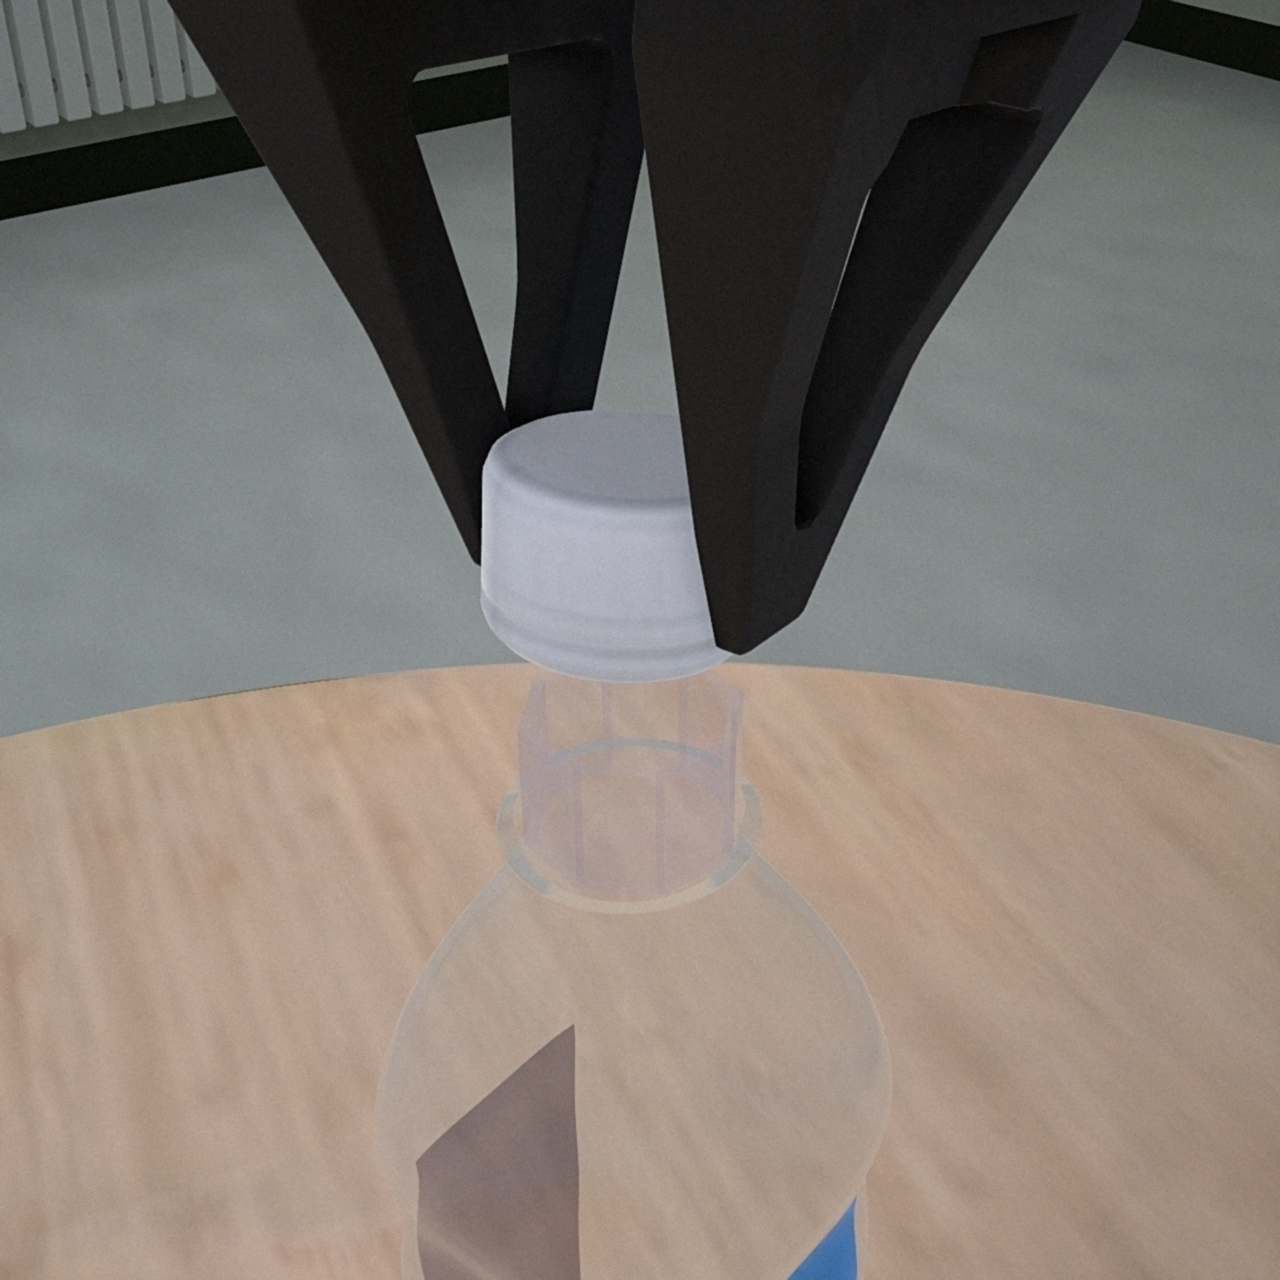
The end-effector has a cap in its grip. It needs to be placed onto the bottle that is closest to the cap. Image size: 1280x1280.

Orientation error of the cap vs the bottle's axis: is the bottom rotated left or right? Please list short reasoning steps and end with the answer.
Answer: Bottom at (618, 625)
20 mm back along its center line: (628, 466)
If it were straight, that would be at (614, 473)
The difference has a component of 13.2 px right
At about 8.9 px/mm, that's 13.2 / 8.9 = 1.5 mm
Its rear end leans asin(1.5 / 20) = 4° that way, so its bottom points left
=> left

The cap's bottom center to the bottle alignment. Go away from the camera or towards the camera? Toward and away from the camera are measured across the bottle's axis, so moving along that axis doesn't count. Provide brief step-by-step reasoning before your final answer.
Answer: Bottom at (618, 625), bottle at (631, 710)
Gap along the axis ≈ 7.6 mm
Pushed straight on, it lands at (619, 679)
Its miss has a component of 32.1 px away from the camera
Scale that way ≈ 4.73 px/mm
Offset = 32.1 / 4.73 = 6.8 mm
=> towards

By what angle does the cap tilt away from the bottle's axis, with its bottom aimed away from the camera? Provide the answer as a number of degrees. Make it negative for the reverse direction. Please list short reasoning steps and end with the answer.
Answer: Bottom at (618, 625)
20 mm back along its center line: (628, 466)
If it were straight, that would be at (614, 473)
The difference has a component of 7.7 px away from the camera
At about 4.06 px/mm, that's 7.7 / 4.06 = 1.9 mm
Its rear end leans asin(1.9 / 20) = 5° that way, so its bottom points towards the camera
=> -5
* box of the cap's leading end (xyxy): [485, 569, 750, 688]
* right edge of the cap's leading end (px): (750, 631)
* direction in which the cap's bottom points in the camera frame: [-0.06, 0.89, 0.45]
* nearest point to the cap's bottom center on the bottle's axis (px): (630, 656)
